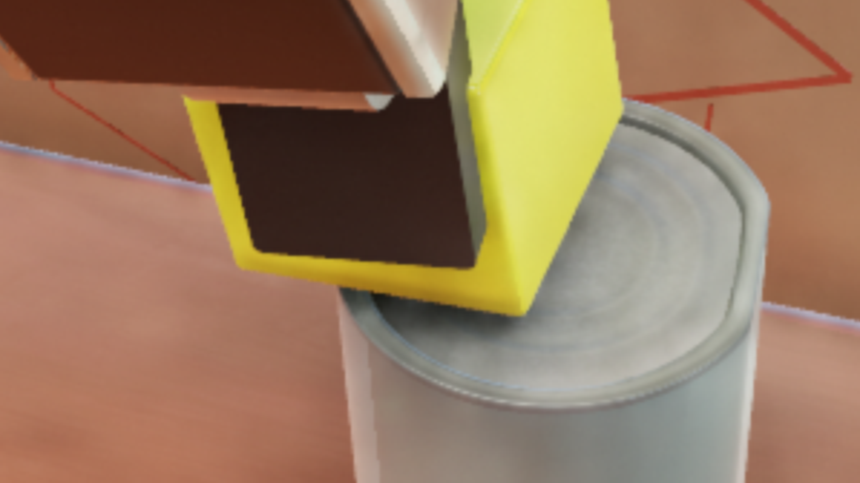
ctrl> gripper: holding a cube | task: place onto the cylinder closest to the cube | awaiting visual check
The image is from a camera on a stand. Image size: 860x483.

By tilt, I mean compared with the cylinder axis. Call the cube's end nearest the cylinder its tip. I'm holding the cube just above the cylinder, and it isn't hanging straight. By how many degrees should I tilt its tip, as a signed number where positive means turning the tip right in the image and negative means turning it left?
-7°
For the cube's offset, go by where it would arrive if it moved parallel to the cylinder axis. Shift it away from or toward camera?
Toward
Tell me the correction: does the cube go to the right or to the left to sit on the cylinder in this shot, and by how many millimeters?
To the right, 11.7 millimeters
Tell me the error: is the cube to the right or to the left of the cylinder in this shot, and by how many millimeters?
To the left, 11.7 millimeters
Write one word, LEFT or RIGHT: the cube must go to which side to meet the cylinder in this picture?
RIGHT
